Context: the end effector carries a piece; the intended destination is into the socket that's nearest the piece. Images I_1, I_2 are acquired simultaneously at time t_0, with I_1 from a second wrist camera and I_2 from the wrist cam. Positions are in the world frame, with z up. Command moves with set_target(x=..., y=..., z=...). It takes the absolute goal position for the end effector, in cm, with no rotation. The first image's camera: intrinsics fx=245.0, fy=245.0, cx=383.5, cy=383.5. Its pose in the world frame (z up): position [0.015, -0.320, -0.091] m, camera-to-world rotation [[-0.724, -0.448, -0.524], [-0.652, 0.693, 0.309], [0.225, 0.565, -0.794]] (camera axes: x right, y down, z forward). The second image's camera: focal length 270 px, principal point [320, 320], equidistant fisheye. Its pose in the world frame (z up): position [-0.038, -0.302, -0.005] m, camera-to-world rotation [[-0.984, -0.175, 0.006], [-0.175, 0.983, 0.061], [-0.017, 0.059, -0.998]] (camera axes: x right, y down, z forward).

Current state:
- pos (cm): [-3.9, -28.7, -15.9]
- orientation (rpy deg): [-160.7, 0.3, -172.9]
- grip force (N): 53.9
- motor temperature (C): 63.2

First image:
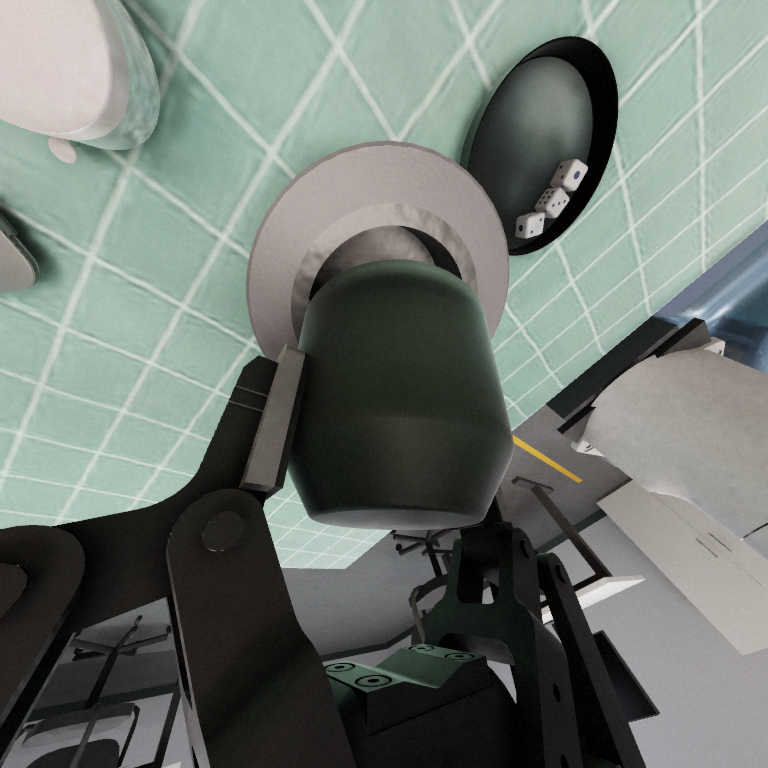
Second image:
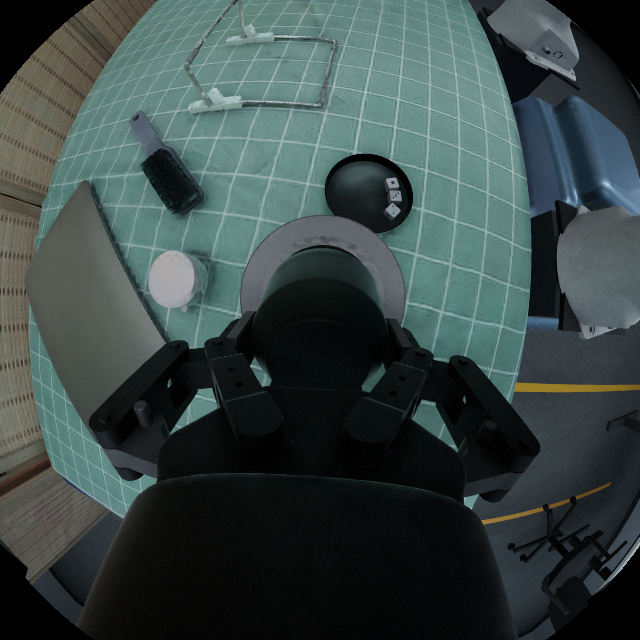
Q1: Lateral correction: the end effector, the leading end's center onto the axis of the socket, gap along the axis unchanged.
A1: set_target(x=-3.8, y=-29.3, z=-15.9)

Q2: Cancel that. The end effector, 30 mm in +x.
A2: set_target(x=-0.9, y=-28.7, z=-15.9)
